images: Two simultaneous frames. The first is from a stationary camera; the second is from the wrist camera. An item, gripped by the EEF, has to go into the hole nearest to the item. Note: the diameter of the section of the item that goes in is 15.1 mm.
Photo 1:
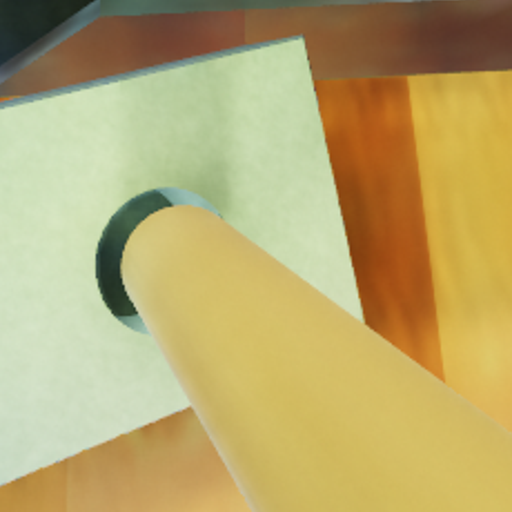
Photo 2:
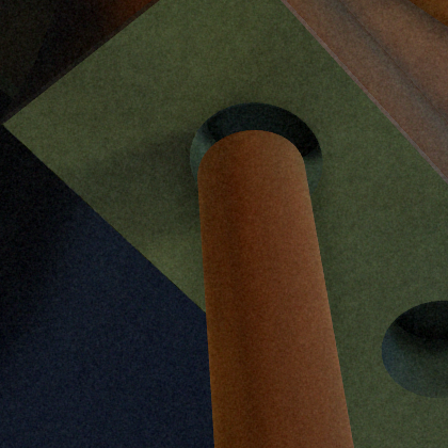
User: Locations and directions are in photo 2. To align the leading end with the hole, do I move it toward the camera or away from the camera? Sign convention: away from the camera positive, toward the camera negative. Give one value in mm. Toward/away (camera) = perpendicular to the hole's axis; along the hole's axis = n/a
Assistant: +0.3
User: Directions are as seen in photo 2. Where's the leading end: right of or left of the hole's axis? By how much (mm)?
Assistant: Left, 0.4 mm
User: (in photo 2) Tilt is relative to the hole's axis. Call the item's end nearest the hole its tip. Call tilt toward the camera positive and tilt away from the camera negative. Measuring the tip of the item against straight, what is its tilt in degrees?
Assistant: +5.6°
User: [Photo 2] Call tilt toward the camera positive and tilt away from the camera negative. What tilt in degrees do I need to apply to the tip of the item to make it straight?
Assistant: -5.6°
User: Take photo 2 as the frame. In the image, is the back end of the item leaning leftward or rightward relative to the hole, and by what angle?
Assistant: Rightward, 11.8°
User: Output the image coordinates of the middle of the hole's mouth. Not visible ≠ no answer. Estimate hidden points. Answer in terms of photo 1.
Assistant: [166, 261]
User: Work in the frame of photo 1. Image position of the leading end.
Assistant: [181, 263]
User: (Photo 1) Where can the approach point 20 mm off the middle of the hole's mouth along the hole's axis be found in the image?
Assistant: [235, 282]
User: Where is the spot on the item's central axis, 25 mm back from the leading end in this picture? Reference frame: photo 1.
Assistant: [229, 319]
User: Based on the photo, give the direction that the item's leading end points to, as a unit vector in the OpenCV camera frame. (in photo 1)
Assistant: [-0.30, -0.14, 0.94]
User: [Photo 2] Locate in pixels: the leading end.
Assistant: [251, 171]
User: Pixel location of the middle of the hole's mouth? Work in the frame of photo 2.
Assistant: [256, 161]
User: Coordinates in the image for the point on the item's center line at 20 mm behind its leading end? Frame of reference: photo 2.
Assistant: [264, 265]
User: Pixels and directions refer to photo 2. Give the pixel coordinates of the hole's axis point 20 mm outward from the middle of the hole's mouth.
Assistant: [240, 236]
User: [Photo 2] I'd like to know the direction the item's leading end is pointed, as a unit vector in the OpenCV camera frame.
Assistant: [-0.21, -0.57, 0.79]
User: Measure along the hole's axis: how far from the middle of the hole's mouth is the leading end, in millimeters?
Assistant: 3.6 mm
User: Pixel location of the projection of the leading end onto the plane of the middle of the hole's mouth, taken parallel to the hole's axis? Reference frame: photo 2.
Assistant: [254, 159]
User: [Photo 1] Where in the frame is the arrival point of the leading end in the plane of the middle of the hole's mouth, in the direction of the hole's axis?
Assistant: [170, 260]
